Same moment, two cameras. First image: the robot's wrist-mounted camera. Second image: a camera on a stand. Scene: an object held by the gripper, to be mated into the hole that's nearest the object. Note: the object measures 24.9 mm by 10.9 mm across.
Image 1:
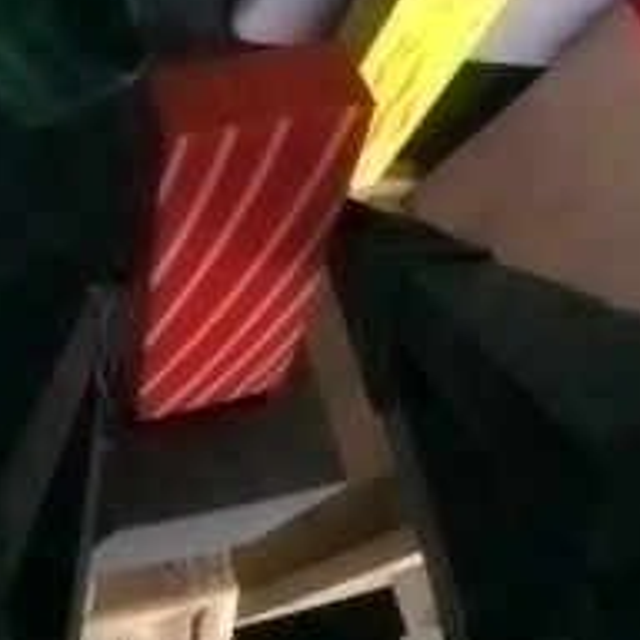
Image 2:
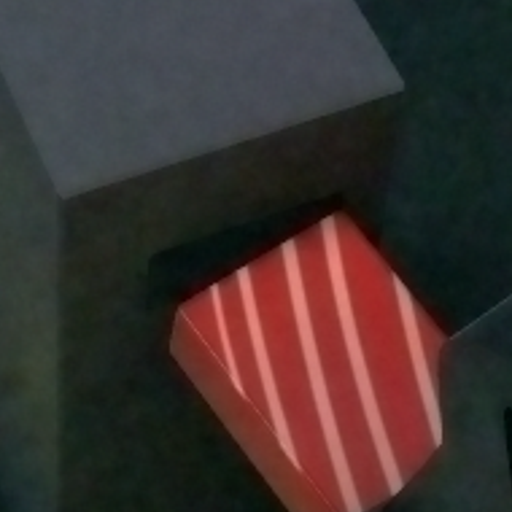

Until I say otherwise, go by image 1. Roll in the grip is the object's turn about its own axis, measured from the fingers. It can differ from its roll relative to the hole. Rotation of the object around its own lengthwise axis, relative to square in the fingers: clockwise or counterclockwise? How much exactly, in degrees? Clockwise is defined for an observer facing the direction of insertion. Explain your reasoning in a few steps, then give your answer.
Across its leading end, its midline runs from (128, 394) to (272, 360)
Square in the fingers, that would run from (126, 377) to (275, 376)
So it's rolled about 14° counterclockwise
Final answer: 14 deg counterclockwise

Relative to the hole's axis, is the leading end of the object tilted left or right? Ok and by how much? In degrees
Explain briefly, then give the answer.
Leading end at (201, 377)
50 mm back along its center line: (235, 212)
If it were straight, that would be at (328, 238)
The difference has a component of 88.7 px left
At about 7.33 px/mm, that's 88.7 / 7.33 = 12.1 mm
Its back end leans asin(12.1 / 50) = 14° that way, so its leading end points right
Final answer: 14 deg right

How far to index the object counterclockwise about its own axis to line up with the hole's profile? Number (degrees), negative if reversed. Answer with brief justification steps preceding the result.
Across its leading end, its midline runs from (128, 394) to (272, 360)
Matched to the hole, that would run from (128, 394) to (272, 360)
So it's rolled about 0°
Final answer: 0

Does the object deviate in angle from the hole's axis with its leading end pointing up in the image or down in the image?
Down
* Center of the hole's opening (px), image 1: (191, 385)
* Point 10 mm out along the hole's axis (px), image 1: (211, 364)
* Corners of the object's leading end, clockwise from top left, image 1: (120, 365), (261, 333), (282, 388), (137, 423)
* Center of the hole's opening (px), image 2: (245, 250)
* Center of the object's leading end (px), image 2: (254, 276)
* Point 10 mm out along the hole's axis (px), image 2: (278, 315)
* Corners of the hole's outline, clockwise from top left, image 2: (148, 255), (344, 190), (336, 246), (146, 312)
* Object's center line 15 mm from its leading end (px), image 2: (327, 371)
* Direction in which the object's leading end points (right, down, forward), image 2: [-0.61, -0.66, 0.44]
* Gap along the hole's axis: 3.8 mm
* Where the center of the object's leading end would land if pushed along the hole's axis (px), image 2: (241, 252)
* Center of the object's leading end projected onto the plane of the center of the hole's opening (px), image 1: (194, 385)
